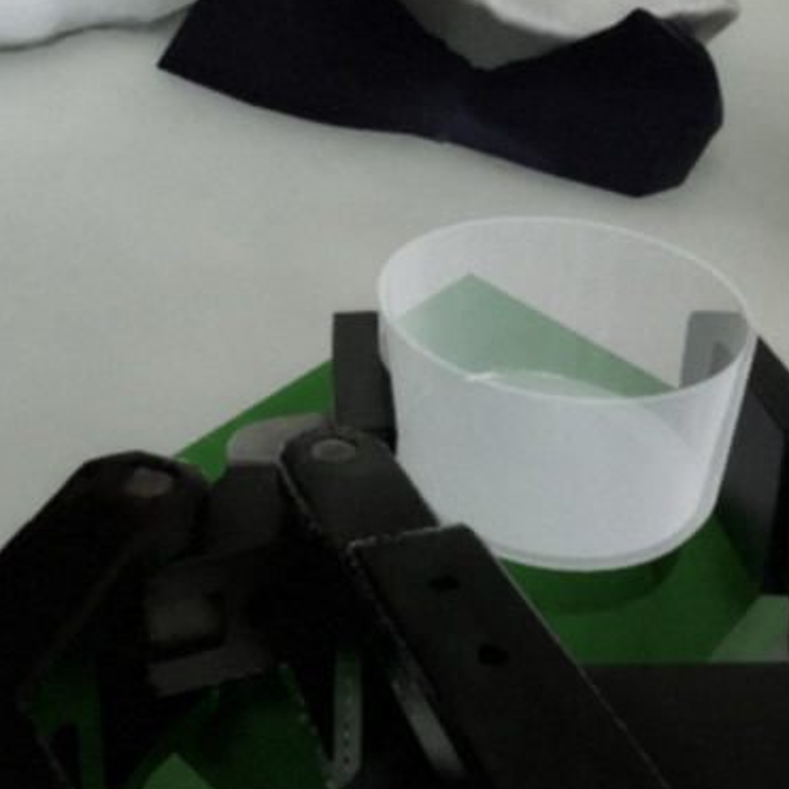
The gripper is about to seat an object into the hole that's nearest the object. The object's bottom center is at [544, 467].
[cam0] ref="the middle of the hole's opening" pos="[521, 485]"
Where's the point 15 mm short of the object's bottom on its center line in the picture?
[554, 375]
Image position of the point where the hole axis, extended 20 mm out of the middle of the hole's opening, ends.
[547, 379]
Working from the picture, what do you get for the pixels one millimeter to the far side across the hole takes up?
4.8
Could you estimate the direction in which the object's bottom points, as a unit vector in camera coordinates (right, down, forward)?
[-0.01, 0.87, 0.49]
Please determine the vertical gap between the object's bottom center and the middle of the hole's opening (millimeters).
10.6
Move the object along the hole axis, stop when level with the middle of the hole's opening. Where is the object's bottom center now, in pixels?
[530, 522]
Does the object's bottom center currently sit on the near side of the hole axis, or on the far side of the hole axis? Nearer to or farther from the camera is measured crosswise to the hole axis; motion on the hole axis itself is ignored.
near side
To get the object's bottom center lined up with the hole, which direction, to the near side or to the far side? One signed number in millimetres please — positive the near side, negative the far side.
-6.6
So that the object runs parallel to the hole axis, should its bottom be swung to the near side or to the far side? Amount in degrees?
4° to the far side
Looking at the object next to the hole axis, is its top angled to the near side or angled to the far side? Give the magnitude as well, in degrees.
4° to the far side
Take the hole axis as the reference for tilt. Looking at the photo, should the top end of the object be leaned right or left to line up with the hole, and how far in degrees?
Right, 6°
